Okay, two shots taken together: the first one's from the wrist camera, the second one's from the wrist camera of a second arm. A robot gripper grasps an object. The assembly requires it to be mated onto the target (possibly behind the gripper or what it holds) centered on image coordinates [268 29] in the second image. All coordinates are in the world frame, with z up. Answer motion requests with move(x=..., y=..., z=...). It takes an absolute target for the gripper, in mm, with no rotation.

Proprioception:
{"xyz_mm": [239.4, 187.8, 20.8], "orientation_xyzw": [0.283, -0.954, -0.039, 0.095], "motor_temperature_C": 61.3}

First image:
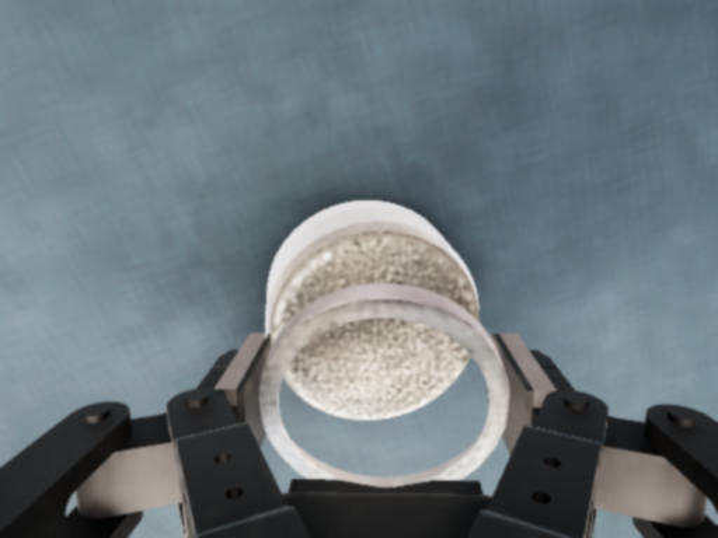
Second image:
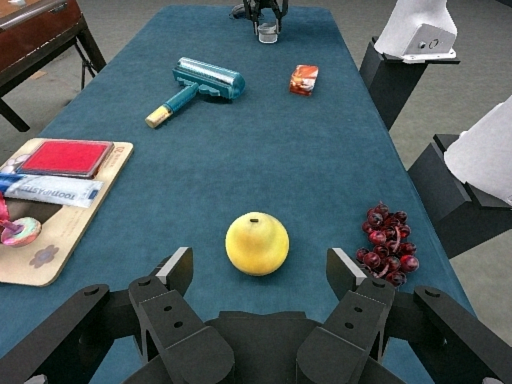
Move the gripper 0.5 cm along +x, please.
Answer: move(x=244.4, y=187.8, z=20.8)
